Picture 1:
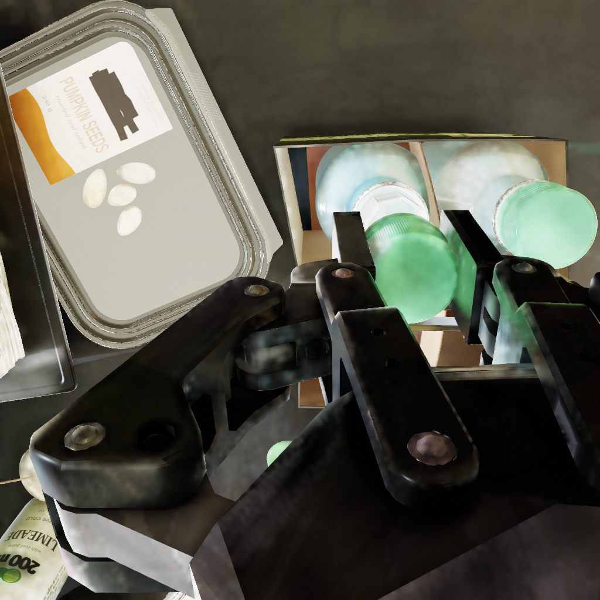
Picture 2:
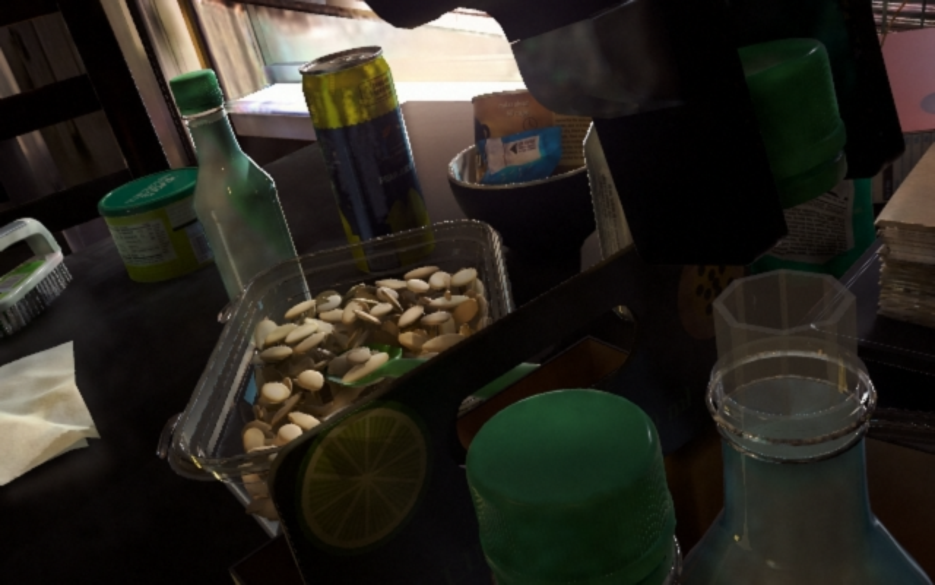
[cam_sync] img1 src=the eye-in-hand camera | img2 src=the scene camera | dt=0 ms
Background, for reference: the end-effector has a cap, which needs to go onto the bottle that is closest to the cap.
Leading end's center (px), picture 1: (399, 255)
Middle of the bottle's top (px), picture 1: (396, 230)
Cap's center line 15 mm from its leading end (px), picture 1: (409, 275)
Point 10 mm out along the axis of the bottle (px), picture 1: (401, 236)
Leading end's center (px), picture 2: (758, 187)
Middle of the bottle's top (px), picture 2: (781, 299)
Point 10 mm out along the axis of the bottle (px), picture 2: (778, 241)
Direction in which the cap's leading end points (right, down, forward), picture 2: [0.32, 0.89, 0.34]
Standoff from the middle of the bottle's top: 18 mm
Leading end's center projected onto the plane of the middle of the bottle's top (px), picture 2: (766, 290)
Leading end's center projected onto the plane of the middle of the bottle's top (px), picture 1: (391, 242)
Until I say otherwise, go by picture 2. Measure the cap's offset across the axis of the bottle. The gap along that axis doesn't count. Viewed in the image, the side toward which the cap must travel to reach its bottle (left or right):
Right
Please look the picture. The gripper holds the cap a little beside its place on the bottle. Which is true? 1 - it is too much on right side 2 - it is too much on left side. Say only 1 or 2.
2
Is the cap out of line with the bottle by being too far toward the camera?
No
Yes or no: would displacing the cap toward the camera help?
Yes
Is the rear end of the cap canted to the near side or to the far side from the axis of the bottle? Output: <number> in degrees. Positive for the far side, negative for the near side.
+3
